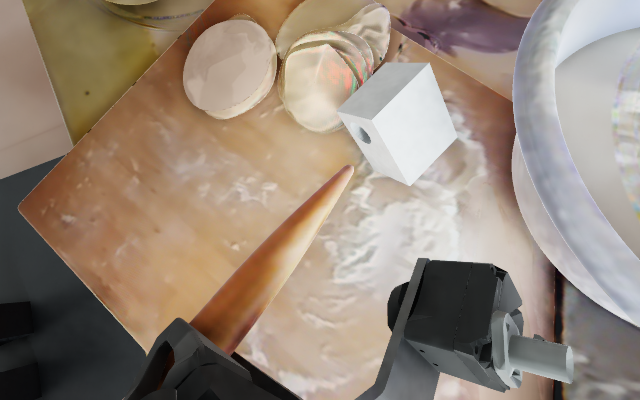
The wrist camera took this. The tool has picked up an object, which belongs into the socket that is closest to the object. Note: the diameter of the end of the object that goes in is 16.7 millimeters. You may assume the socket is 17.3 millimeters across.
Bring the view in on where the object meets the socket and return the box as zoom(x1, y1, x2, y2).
zoom(270, 110, 420, 260)
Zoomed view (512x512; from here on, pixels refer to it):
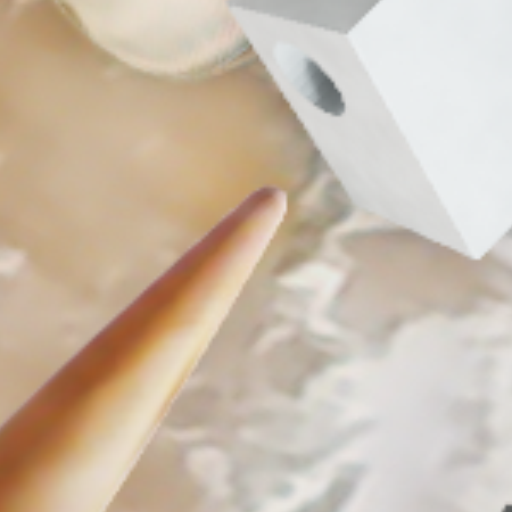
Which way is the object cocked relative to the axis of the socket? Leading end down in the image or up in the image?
up
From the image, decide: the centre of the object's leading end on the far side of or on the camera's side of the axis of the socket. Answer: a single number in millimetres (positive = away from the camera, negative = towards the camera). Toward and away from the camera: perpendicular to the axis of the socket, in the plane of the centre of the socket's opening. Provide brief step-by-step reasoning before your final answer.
Leading end at [278, 191], socket at [309, 79]
Gap along the axis ≈ 19.6 mm
Pushed straight in, it lands at [354, 115]
Its miss has a component of 7.6 px towards the camera
Scale that way ≈ 1.92 px/mm
Offset = 7.6 / 1.92 = 4.0 mm
Answer: -4.0
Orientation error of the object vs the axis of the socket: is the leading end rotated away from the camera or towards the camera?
away
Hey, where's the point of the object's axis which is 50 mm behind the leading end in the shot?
[98, 410]
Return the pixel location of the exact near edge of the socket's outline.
[320, 66]
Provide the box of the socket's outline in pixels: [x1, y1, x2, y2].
[274, 42, 345, 115]
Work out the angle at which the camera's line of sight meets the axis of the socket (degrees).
71°
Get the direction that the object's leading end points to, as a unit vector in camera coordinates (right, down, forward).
[0.61, -0.74, 0.28]
